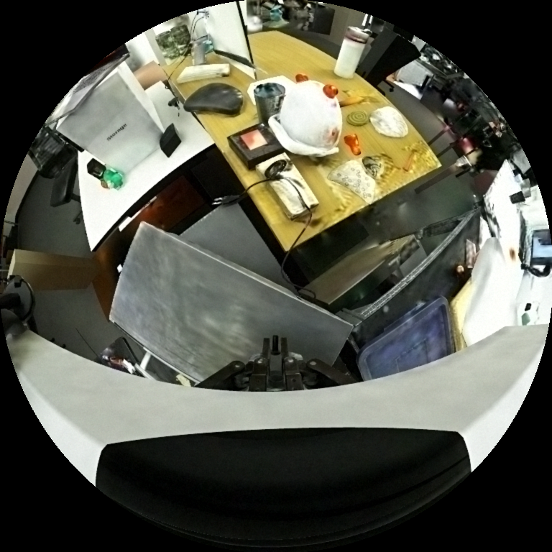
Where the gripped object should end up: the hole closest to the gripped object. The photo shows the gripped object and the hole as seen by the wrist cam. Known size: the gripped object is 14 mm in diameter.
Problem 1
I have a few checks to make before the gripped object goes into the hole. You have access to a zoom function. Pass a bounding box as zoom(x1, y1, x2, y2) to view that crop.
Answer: zoom(220, 310, 320, 410)
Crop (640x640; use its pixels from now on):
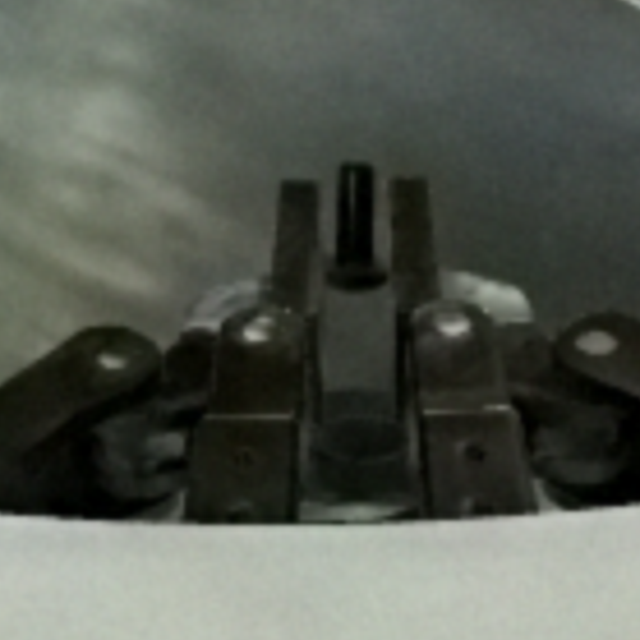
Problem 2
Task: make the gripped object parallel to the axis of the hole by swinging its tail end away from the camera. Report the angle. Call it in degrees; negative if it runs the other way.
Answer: -6
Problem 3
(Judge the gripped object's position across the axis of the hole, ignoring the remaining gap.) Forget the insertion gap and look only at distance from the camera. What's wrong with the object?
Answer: Too close to the camera.
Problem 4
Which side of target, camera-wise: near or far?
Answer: Near.
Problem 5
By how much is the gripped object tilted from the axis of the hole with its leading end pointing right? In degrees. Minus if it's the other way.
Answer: 0
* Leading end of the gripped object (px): (353, 288)
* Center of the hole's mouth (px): (363, 437)
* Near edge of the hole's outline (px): (363, 459)
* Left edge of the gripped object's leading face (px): (318, 288)
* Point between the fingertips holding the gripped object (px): (355, 229)
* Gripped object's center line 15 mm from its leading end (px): (355, 203)
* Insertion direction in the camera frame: [-0.02, 1.00, -0.02]
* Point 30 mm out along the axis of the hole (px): (366, 291)
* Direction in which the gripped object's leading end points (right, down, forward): [-0.02, 0.99, -0.12]
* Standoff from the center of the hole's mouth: 34.4 mm
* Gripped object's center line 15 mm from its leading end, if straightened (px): (354, 205)
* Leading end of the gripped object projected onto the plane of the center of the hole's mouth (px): (350, 463)
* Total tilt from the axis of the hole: 6°
